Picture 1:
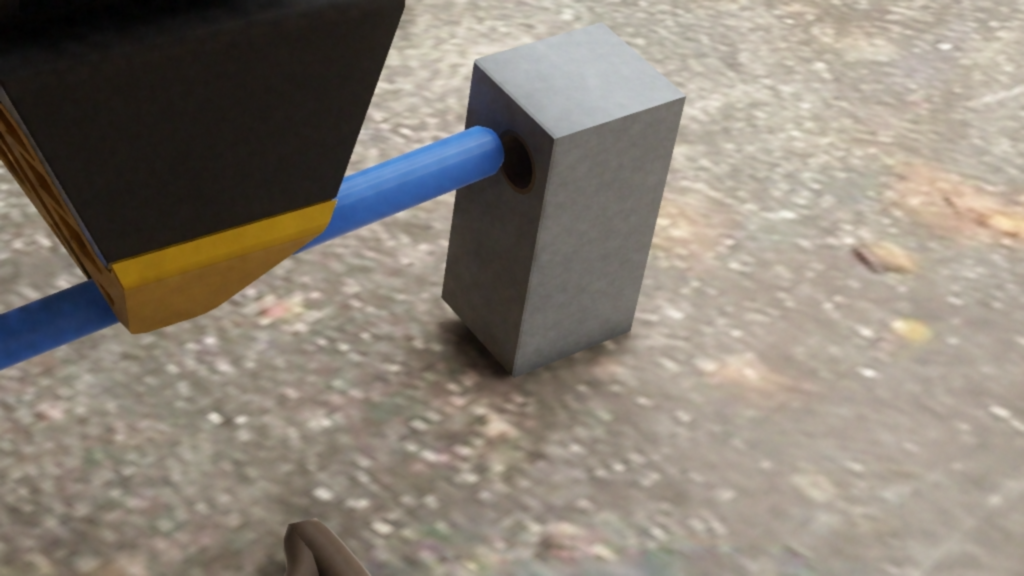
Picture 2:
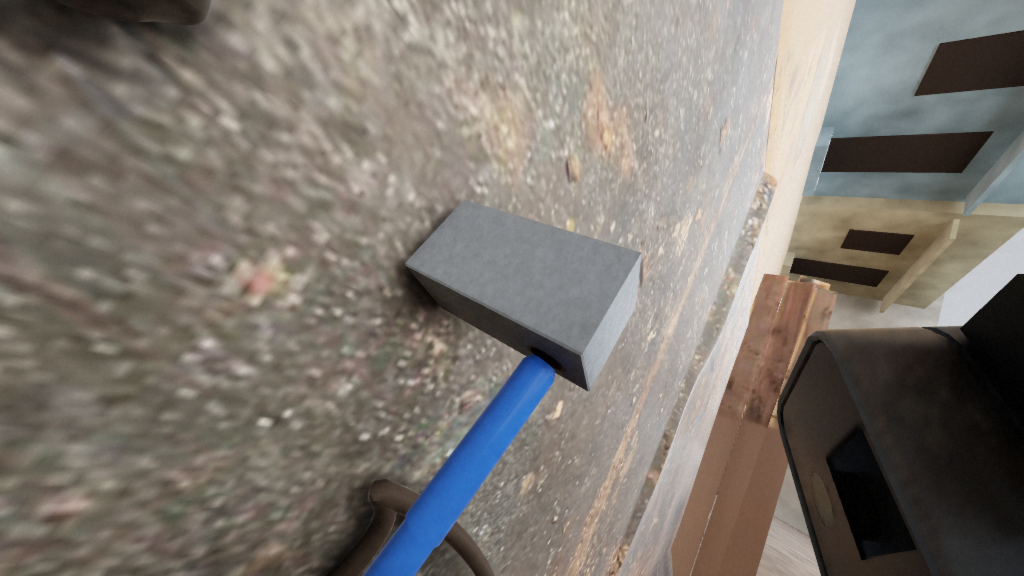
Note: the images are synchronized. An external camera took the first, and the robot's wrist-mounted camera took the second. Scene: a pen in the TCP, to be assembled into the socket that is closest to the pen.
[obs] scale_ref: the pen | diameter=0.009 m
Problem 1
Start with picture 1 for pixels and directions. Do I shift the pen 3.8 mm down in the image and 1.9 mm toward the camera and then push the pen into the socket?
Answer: Not yet. Swing the pen's back end 3.3° up in the image and 2.7° toward the camera, pivoting on its leading end. Then make that move, and guide it straight in.
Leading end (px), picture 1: (493, 146)
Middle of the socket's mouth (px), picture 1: (515, 162)
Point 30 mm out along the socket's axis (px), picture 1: (371, 209)
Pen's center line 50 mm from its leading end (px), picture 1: (243, 246)
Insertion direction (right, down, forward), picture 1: [0.81, -0.30, 0.49]
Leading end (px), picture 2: (543, 363)
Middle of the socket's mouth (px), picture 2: (546, 358)
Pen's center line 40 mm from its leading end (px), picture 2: (430, 518)
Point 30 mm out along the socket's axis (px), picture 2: (477, 468)
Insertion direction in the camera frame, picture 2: [0.56, -0.75, 0.35]
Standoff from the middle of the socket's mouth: 2.4 mm
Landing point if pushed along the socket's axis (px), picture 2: (548, 355)
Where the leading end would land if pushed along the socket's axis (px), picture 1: (504, 143)
